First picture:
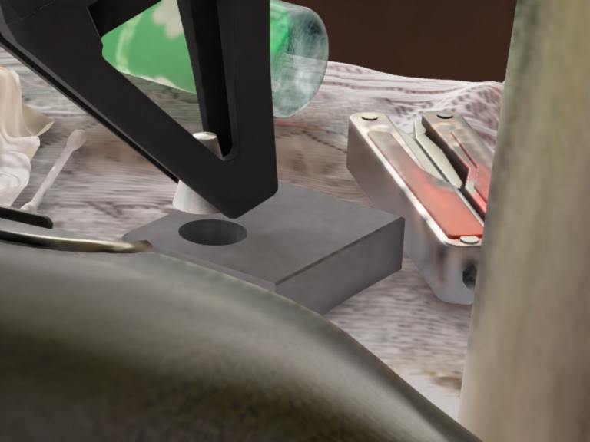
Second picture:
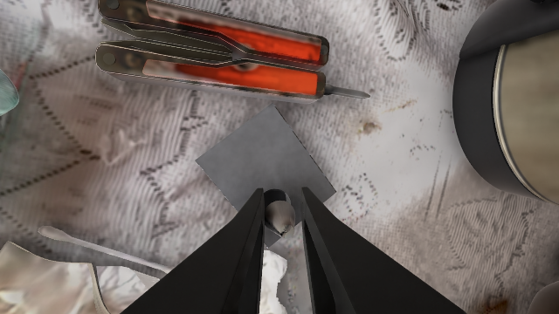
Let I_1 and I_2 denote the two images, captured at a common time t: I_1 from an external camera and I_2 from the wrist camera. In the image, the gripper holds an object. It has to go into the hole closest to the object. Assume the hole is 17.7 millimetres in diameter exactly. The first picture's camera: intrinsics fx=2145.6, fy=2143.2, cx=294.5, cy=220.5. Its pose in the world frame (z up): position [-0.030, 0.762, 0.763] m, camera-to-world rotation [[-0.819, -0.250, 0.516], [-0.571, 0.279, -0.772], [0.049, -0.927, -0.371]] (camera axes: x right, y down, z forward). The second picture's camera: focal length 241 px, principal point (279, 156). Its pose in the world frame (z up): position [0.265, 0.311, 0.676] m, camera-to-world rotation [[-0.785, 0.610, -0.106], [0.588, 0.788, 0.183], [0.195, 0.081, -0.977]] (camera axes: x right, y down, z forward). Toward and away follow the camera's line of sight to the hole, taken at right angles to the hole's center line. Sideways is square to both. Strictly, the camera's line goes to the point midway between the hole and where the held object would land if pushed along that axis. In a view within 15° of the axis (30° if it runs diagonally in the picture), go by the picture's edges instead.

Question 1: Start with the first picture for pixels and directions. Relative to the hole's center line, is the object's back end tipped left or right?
left
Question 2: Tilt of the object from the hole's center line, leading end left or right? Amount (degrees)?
2° right
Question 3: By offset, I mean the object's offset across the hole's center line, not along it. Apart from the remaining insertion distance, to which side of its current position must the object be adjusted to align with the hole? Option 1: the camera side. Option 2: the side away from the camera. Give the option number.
2
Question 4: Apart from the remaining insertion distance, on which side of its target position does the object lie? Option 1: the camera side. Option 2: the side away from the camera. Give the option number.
1
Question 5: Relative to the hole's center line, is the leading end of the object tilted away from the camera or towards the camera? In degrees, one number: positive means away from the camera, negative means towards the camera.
0
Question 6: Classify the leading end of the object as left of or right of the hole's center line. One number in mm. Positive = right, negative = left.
-3
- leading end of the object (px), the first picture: (204, 204)
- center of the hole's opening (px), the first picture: (213, 232)
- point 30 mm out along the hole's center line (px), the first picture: (217, 121)
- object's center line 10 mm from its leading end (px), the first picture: (204, 167)
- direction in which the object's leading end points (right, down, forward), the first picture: [-0.02, 0.93, 0.38]
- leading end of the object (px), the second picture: (279, 216)
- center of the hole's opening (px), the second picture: (274, 205)
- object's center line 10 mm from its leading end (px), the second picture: (283, 224)
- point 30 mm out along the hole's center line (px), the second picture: (287, 226)
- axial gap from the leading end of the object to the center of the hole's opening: 8 mm
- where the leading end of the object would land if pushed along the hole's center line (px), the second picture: (276, 211)
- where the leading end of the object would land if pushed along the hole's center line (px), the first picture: (203, 234)
